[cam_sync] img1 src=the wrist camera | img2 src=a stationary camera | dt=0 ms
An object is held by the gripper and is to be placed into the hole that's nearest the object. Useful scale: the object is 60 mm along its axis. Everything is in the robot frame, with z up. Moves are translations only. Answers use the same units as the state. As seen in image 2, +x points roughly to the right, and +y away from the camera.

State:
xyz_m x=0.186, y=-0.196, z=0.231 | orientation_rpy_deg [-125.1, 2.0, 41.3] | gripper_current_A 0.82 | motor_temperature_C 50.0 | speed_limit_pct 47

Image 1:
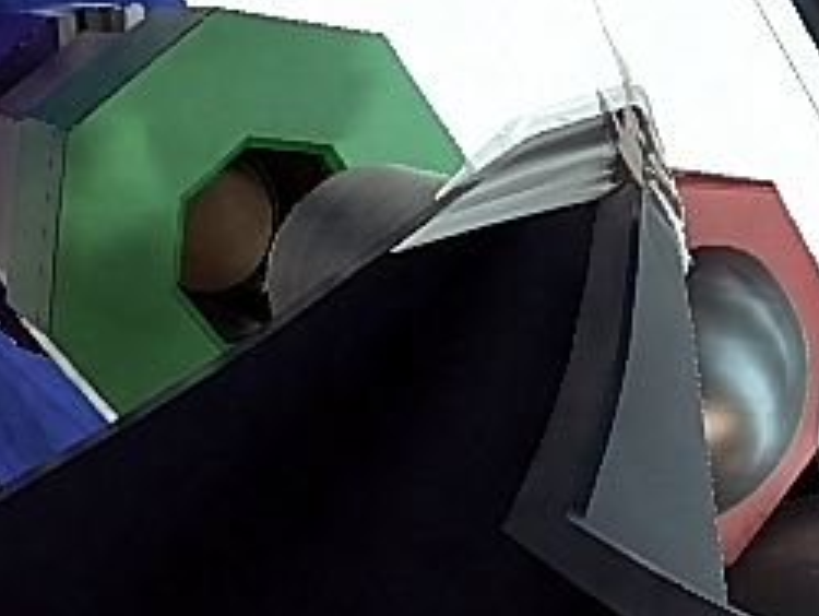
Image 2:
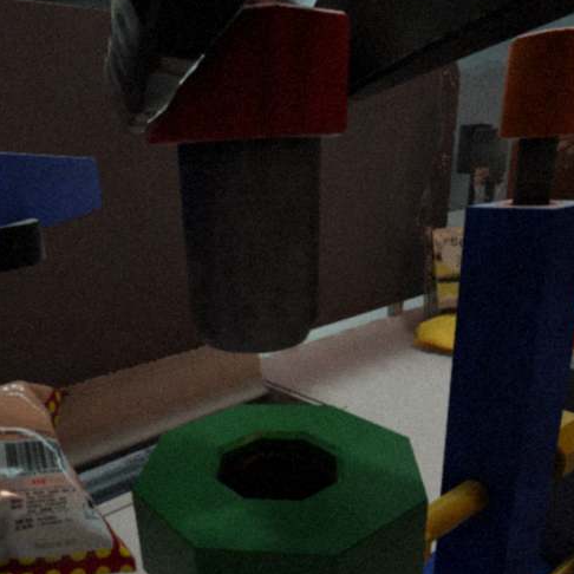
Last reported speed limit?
47%
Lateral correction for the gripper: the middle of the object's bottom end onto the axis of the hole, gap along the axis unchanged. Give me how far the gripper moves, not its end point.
x=0.003, y=0.008, z=0.000
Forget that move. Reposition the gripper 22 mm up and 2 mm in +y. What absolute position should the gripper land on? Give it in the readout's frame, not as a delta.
x=0.186, y=-0.194, z=0.253
